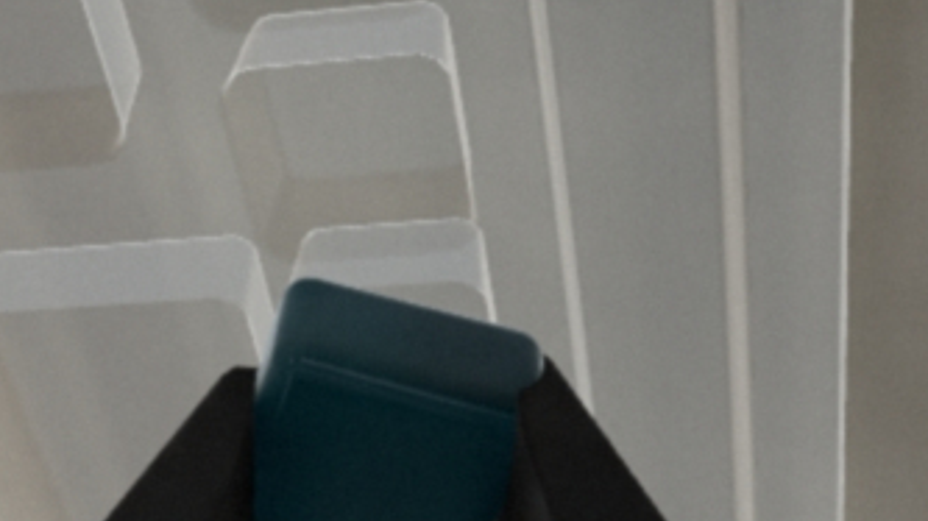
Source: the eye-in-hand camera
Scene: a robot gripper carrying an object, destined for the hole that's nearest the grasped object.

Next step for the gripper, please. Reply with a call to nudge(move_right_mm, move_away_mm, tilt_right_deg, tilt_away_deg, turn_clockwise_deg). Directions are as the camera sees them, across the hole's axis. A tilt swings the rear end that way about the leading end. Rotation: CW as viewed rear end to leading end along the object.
nudge(-5.7, 0.3, -1, 0, -25)

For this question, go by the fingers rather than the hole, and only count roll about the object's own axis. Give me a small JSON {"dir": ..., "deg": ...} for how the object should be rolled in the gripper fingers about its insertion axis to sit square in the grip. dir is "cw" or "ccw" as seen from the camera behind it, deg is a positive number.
{"dir": "ccw", "deg": 14}

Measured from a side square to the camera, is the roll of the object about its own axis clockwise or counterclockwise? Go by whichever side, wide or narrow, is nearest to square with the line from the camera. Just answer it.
clockwise

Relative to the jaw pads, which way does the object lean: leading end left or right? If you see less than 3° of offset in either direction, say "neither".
neither
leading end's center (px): (385, 384)
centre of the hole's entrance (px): (350, 164)
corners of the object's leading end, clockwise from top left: (292, 260), (547, 325), (468, 495), (235, 438)
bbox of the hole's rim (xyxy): [212, 52, 479, 263]
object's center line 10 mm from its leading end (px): (376, 482)
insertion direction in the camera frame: [0.08, -0.54, 0.84]
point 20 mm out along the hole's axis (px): (326, 304)
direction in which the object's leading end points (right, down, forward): [0.06, -0.54, 0.84]
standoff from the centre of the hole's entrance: 28.5 mm
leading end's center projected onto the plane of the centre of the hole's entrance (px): (409, 169)
